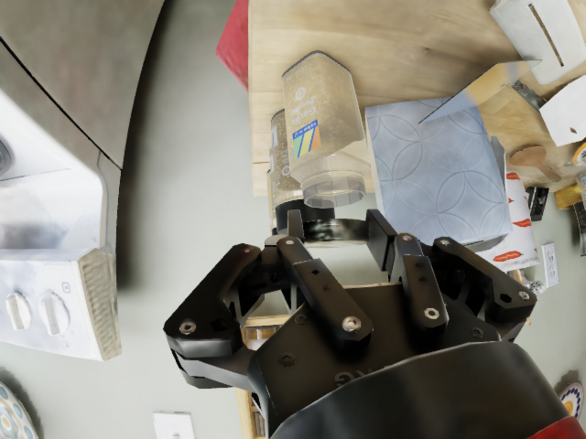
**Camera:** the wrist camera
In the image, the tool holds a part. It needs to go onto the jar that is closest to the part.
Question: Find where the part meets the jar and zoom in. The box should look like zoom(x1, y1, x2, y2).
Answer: zoom(280, 150, 410, 280)
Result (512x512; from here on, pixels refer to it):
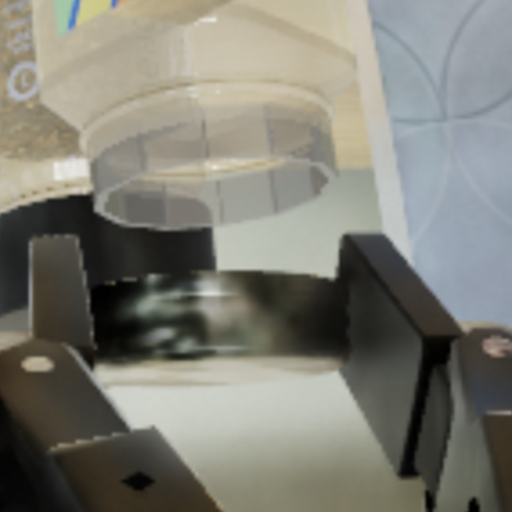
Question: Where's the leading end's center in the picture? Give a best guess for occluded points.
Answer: (207, 298)
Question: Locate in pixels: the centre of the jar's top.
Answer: (215, 195)
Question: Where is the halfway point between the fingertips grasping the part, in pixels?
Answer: (204, 288)
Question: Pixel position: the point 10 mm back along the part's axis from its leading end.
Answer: (210, 363)
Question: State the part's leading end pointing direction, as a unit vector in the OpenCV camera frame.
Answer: [-0.02, -0.98, 0.20]
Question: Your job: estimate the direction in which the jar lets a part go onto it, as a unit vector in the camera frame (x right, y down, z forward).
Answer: [-0.08, -0.97, 0.22]
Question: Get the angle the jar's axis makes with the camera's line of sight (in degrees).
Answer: 74
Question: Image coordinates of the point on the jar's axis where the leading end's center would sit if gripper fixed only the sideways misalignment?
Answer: (227, 292)
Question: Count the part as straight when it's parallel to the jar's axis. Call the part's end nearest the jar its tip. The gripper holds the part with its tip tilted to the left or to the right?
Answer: The tip is tilted to the right.
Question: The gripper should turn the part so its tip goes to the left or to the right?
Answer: So the tip goes to the left.
